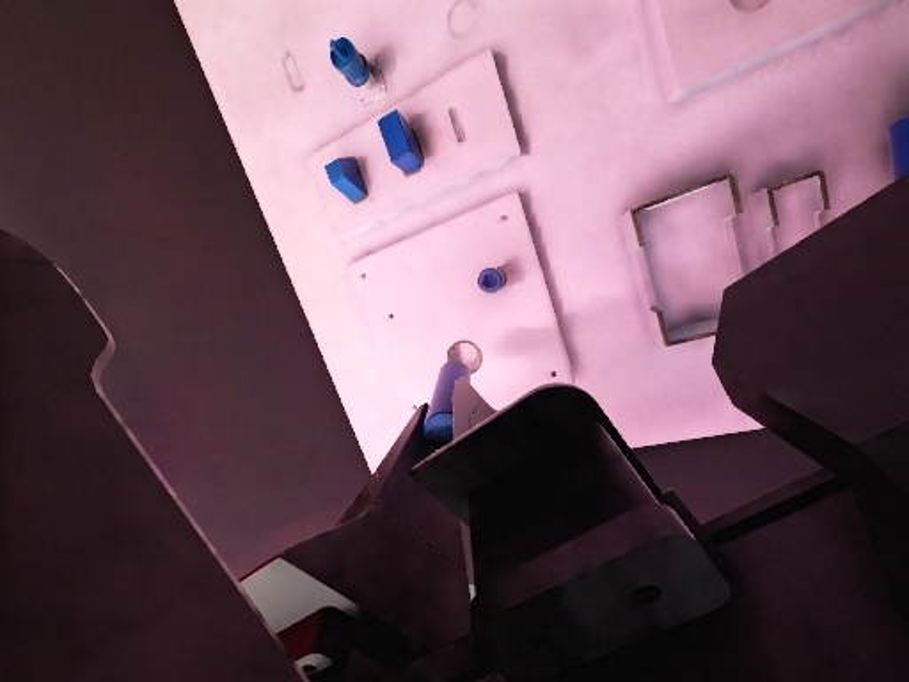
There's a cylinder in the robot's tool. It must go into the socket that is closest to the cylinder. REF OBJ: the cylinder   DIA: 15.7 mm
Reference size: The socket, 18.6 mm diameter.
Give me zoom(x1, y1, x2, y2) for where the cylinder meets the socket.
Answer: zoom(370, 290, 550, 470)
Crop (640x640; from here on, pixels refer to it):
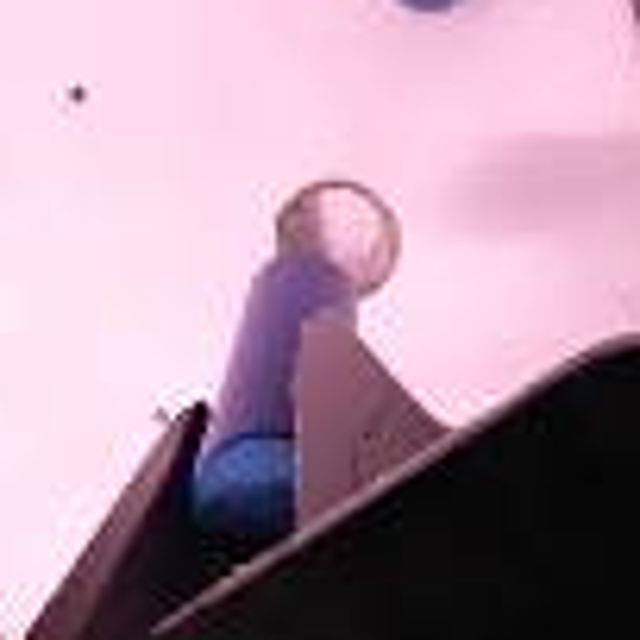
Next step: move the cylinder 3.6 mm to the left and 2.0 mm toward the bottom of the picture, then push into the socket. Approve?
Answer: No. Tilt the cylinder's rear end 11.5 degrees to the left and 3.0 degrees toward the top of the picture, pivoting on its leading end. Then make that move, and push it straight in.
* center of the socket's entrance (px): x=337, y=241
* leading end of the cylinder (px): x=302, y=303
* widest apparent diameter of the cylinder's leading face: 114 px
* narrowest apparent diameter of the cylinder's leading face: 104 px
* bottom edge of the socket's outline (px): x=337, y=293
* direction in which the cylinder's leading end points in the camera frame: [0.06, -0.28, 0.96]
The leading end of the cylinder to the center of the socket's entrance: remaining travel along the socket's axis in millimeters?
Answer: Hard to tell from this far: probably 29 to 49 mm. A closer look would help.
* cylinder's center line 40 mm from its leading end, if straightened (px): x=202, y=431
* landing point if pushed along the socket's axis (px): x=358, y=231
